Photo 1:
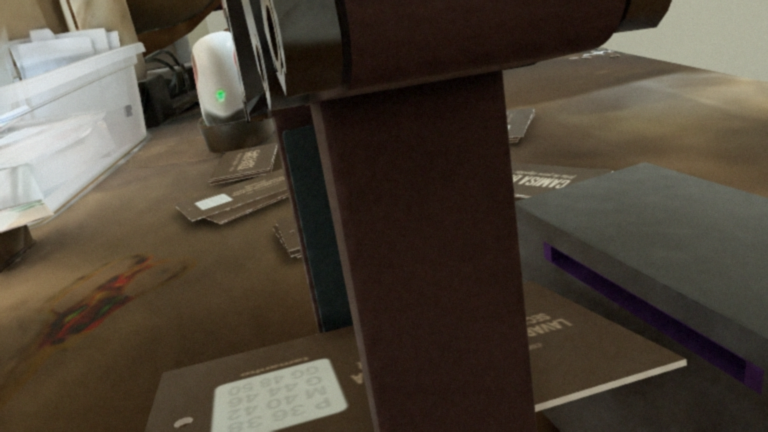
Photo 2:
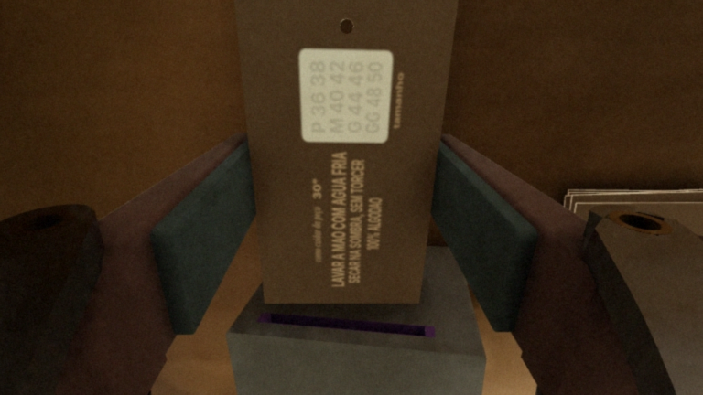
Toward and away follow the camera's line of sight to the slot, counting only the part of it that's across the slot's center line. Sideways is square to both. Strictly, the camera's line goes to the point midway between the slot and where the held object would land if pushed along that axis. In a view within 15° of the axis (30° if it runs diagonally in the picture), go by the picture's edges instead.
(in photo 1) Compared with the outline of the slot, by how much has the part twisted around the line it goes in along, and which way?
Anticlockwise, 11°.
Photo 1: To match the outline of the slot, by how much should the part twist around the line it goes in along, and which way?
Clockwise, 11°.
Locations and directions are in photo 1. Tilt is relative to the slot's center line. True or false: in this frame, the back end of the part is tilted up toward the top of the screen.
True
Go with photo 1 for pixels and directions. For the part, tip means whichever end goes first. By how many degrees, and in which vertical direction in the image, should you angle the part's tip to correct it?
5° up
